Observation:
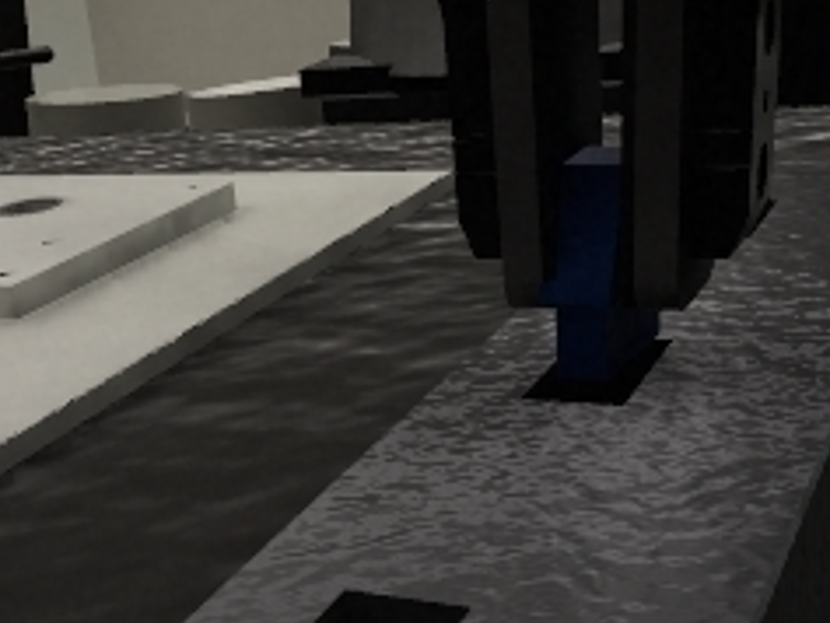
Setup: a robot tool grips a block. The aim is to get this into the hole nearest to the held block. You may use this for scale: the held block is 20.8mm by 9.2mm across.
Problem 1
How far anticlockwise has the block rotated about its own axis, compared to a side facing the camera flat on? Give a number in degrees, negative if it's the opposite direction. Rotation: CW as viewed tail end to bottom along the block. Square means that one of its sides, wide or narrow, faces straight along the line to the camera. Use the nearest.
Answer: -23
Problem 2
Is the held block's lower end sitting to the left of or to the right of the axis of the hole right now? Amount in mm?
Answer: 1 mm right
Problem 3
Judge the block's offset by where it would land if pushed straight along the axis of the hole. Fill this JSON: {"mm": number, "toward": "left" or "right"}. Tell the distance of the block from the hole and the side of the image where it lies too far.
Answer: {"mm": 1, "toward": "right"}
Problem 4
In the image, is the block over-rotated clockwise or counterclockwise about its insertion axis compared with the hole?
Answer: clockwise
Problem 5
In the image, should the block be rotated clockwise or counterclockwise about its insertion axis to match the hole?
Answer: counterclockwise
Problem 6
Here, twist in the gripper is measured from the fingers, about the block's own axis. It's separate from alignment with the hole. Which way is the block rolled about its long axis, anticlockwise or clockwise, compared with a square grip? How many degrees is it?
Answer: 7° clockwise
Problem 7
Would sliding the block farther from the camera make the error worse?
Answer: Yes
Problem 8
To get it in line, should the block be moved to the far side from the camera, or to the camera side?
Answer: To the camera side, 3 mm.
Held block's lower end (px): (610, 354)
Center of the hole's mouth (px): (599, 368)
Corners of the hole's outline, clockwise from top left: (578, 335), (673, 339), (623, 406), (519, 399)
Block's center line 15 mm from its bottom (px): (607, 240)
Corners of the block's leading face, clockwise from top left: (557, 377), (614, 330), (660, 333), (606, 381)
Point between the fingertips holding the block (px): (611, 232)
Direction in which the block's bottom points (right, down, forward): [0.14, 0.88, 0.46]
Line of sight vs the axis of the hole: 70°
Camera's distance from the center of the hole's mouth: 18.1 cm
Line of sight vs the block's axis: 70°
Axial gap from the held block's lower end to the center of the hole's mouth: 1 mm
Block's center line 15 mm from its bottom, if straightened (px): (610, 240)
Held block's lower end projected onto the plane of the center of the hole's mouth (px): (610, 359)
